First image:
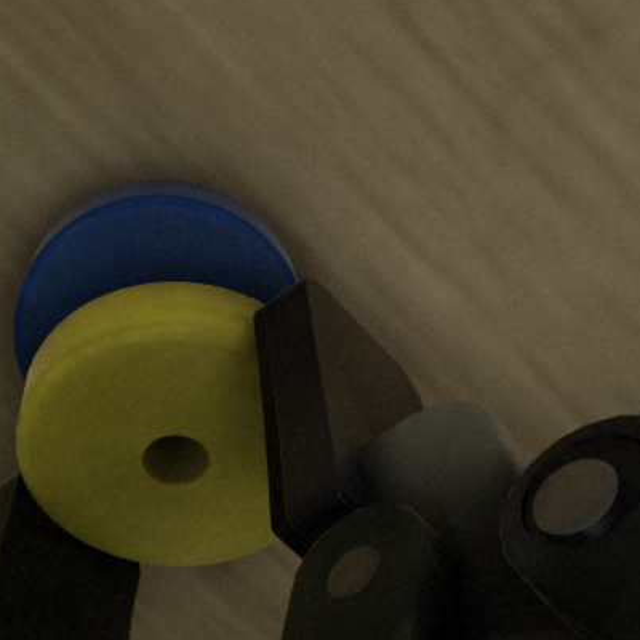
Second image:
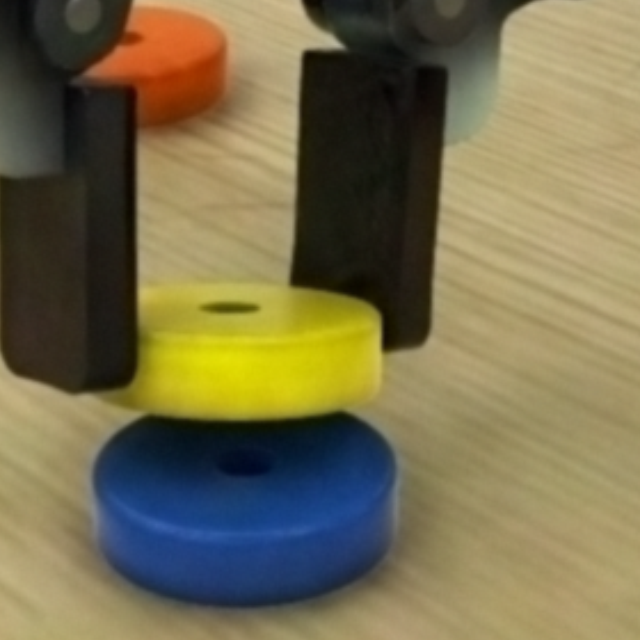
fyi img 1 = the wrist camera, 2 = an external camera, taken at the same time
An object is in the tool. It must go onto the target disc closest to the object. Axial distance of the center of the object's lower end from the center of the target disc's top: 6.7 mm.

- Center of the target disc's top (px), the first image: (158, 341)
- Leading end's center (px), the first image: (175, 403)
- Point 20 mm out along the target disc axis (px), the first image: (153, 409)
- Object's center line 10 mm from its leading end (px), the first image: (174, 459)
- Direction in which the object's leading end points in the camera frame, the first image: [0.06, -0.58, 0.82]
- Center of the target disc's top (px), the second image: (243, 460)
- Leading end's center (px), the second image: (229, 389)
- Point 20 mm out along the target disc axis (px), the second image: (239, 311)
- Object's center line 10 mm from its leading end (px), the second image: (230, 309)
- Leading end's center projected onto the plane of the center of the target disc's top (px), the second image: (231, 438)
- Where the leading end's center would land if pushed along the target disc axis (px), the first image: (176, 380)
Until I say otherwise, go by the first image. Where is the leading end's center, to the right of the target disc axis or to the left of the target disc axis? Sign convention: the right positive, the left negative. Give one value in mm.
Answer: 3
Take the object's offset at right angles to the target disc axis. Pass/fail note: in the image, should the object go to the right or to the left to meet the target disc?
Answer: To the left
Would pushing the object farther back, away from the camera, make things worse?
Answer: Yes
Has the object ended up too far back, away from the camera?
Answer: Yes
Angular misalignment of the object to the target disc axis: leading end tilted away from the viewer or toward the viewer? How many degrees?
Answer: Toward, 15.1°
